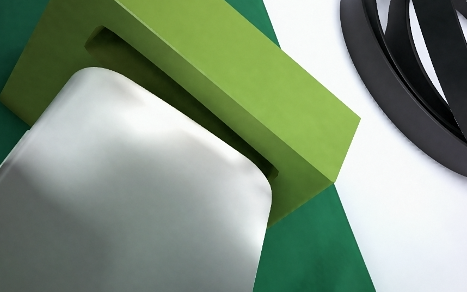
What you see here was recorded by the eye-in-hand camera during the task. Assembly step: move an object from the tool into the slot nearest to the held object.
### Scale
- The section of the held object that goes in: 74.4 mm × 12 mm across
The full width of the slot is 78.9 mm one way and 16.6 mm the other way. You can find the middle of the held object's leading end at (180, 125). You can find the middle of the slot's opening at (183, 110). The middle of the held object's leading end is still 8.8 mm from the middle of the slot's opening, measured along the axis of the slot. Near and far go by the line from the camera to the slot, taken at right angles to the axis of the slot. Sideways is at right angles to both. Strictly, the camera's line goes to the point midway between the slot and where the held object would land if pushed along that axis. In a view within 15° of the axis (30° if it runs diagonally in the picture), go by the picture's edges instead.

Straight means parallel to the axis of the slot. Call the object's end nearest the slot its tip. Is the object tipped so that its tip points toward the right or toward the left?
Its tip points toward the left.

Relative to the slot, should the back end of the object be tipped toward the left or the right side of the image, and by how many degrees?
Toward the left side, 7.7 degrees

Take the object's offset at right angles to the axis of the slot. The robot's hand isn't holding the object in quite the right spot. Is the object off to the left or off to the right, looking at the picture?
It's off to the right.

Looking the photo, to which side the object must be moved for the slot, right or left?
Left

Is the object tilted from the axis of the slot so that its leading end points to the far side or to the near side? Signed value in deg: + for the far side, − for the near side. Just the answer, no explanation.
10.1

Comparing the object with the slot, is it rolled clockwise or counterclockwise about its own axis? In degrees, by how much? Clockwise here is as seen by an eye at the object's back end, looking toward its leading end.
counterclockwise, 1.9 deg

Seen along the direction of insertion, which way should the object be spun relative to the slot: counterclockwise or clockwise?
It should be spun clockwise.

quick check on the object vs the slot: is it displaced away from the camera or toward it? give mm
toward the camera, 2.5 mm

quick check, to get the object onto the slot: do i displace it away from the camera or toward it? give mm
away from the camera, 2.5 mm
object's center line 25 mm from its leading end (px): (159, 173)
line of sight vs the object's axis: 38.4 deg
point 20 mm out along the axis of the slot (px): (156, 146)
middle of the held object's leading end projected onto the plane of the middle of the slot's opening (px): (192, 110)
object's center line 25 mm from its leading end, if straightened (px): (144, 175)
